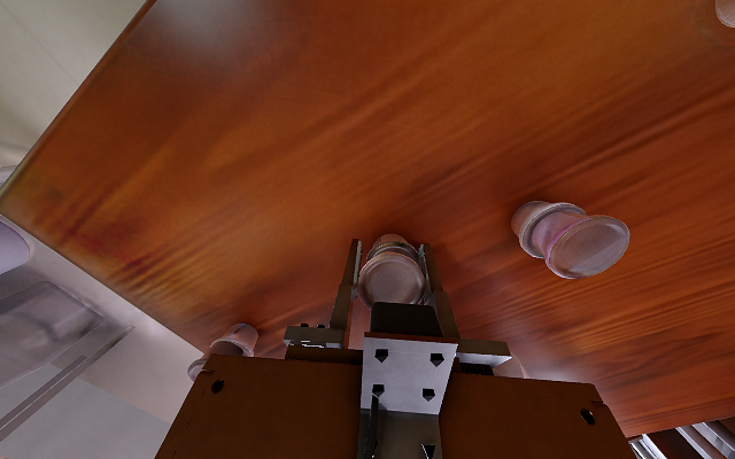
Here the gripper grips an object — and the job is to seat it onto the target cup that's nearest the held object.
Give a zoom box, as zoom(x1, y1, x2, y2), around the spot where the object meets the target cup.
zoom(340, 200, 460, 320)
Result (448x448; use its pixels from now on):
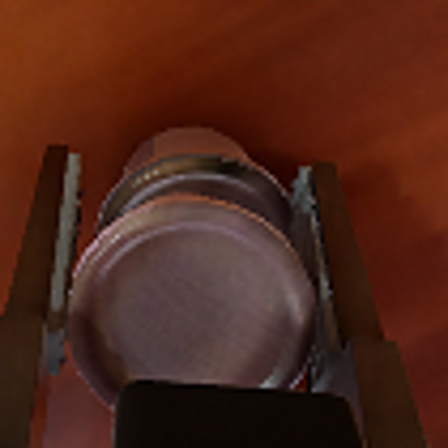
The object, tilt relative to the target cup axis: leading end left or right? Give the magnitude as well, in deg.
2° left
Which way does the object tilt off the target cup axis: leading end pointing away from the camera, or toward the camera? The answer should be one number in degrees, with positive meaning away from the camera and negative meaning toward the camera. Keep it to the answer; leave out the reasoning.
15
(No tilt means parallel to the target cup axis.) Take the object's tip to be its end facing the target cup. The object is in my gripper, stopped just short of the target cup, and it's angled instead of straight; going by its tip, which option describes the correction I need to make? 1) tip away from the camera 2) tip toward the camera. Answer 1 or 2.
2
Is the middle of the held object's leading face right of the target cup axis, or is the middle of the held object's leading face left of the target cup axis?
left
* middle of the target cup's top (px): [197, 250]
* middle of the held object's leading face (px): [181, 266]
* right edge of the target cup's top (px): [301, 239]
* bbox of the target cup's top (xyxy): [96, 161, 301, 329]
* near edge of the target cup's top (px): [187, 161]
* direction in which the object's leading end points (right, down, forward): [0.04, -0.18, 0.98]
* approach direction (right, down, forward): [0.03, -0.44, 0.90]
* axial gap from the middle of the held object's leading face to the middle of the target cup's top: 5.2 mm
